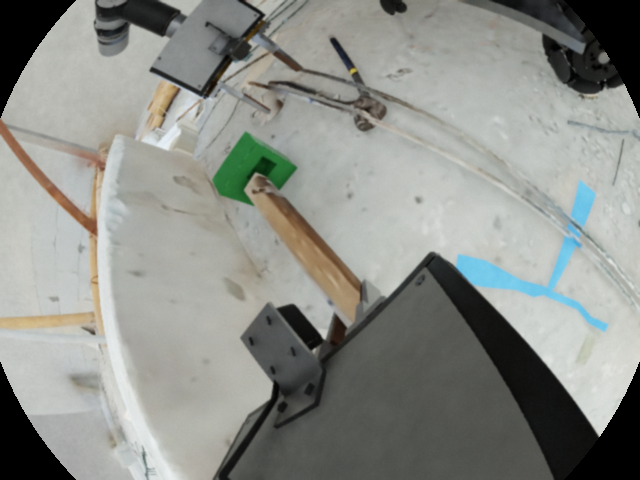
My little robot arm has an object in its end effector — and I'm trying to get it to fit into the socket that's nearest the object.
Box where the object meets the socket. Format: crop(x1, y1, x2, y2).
crop(210, 140, 310, 240)
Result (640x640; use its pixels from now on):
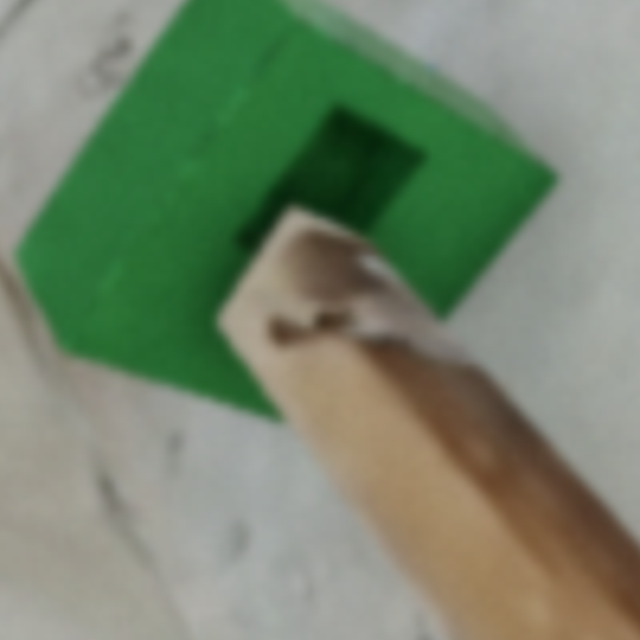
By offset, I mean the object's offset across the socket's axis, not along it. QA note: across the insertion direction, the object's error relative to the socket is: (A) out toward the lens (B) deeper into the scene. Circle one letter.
B
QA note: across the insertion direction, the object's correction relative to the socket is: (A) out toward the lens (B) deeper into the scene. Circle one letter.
A
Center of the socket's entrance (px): (331, 197)
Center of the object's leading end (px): (291, 278)
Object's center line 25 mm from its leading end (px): (345, 351)
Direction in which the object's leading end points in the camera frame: [-0.56, -0.67, 0.49]
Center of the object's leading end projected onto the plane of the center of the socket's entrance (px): (284, 269)
